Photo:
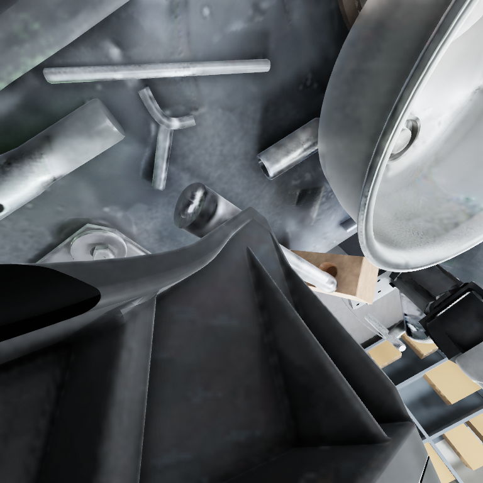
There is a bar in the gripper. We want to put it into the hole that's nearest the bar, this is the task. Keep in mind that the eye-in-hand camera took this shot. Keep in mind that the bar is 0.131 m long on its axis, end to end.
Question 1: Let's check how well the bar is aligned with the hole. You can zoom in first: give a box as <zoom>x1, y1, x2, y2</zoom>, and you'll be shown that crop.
<zoom>260, 240, 360, 340</zoom>
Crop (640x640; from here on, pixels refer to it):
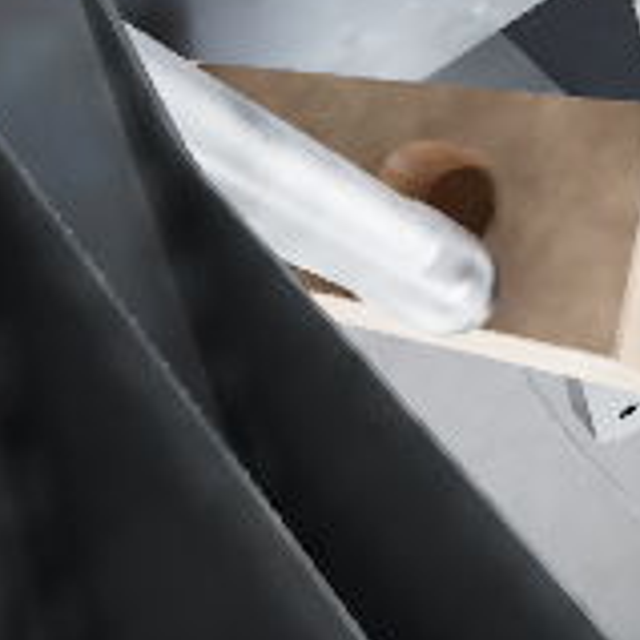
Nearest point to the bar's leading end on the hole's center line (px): (421, 191)
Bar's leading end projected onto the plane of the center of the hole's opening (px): (451, 282)
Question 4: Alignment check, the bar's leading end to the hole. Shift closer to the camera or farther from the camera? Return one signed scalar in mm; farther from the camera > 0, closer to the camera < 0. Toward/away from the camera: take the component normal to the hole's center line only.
7
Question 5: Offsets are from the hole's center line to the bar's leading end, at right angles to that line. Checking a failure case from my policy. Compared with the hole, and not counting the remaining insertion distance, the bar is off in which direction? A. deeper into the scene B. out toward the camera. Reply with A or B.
B
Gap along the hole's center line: 3 mm
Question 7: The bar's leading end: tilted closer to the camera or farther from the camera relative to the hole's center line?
Farther
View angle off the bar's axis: 23.5°
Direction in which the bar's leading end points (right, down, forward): [0.64, 0.34, 0.69]
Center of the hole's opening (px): (432, 197)
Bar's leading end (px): (440, 277)
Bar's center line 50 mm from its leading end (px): (239, 163)
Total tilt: 5.0°
